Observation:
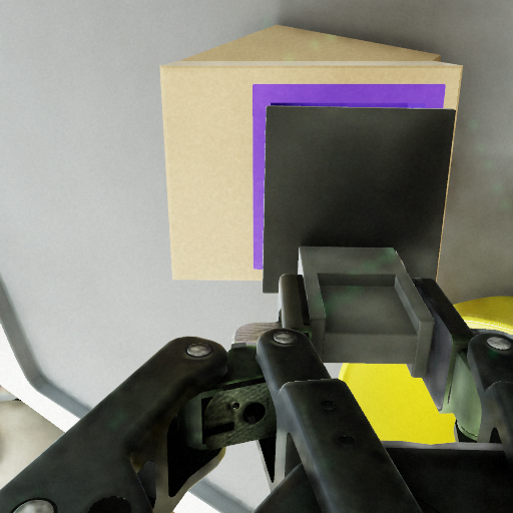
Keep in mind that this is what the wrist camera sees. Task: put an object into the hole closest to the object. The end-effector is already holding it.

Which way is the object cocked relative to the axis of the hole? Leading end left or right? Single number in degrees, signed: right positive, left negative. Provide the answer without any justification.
-1
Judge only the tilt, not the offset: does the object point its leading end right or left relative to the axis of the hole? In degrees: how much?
1° left
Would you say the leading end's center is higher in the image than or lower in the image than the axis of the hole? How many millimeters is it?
5.3 mm higher
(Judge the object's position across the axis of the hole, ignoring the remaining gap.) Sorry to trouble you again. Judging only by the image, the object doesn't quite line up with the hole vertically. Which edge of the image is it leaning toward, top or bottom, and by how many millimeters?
Top, 5.3 mm
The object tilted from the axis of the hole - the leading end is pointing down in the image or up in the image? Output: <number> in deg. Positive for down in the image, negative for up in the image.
-2
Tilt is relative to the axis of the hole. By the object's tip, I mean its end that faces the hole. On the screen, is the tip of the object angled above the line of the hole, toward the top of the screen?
Yes
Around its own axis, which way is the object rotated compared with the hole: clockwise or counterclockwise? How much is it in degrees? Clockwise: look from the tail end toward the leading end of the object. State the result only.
1° clockwise
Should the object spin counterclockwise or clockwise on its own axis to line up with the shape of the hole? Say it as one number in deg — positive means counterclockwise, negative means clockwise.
+1
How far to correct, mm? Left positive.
-2.4 mm
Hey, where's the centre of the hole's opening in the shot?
(343, 183)
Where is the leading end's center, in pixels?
(352, 201)
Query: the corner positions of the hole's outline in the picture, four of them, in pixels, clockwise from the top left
(269, 102), (426, 103), (410, 256), (268, 255)
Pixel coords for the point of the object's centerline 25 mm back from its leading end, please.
(364, 227)
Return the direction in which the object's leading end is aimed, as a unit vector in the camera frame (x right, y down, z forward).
[0.01, -0.39, 0.92]
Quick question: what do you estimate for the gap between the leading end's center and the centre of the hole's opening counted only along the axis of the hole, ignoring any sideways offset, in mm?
46.5
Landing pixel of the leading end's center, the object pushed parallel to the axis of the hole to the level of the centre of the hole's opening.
(337, 170)
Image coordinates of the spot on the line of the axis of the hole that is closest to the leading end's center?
(358, 216)
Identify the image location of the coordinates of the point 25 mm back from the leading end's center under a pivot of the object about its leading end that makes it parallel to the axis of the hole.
(362, 224)
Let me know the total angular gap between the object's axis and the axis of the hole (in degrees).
2
